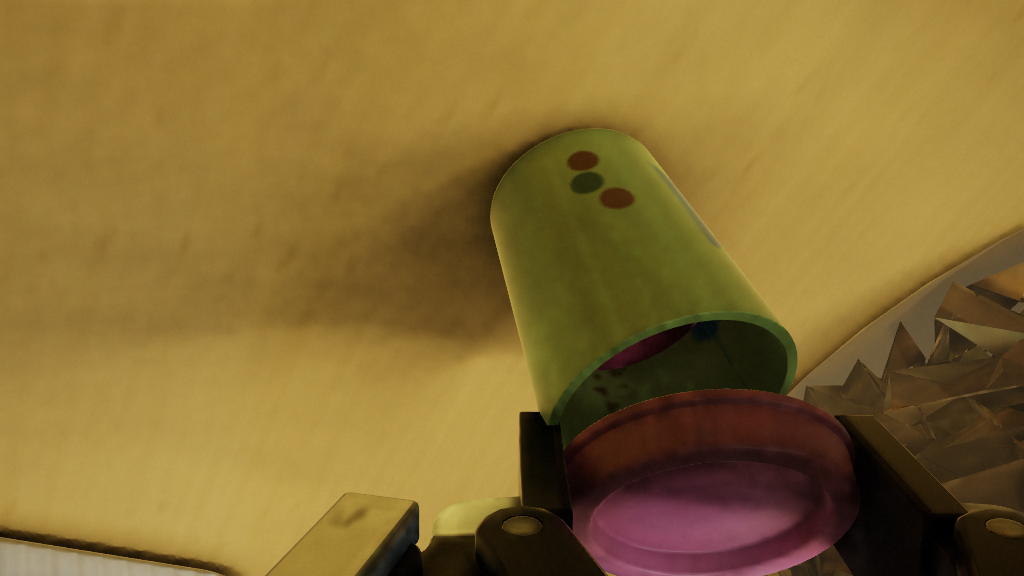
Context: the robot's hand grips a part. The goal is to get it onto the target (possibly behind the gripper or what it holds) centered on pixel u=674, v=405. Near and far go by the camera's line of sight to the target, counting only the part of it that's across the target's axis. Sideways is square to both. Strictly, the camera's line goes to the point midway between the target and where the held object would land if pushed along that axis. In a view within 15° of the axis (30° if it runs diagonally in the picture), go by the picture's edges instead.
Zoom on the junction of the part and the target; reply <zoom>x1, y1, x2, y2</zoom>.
<zoom>470, 126, 920, 576</zoom>
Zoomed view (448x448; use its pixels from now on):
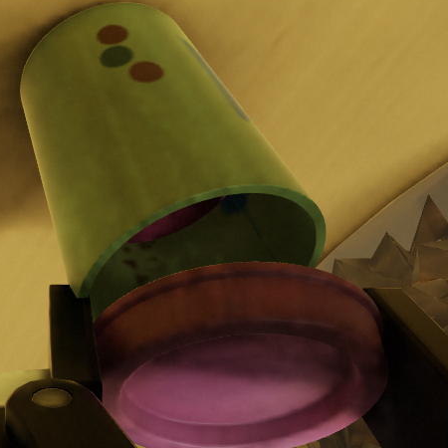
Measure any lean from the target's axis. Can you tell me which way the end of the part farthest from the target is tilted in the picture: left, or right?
Left
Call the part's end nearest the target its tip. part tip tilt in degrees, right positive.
15
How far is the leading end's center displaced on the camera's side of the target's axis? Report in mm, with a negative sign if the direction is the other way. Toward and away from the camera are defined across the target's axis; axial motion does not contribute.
-6.1
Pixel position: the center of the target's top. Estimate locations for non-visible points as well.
(203, 278)
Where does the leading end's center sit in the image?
(230, 345)
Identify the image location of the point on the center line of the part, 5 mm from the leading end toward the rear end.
(234, 372)
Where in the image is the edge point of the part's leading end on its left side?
(91, 373)
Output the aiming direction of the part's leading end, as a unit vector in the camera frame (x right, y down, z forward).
[-0.01, -0.75, 0.66]
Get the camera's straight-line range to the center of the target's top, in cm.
16.4 cm
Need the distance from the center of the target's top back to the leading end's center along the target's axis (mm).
10.2 mm
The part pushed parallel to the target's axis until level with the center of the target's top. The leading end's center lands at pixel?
(206, 297)
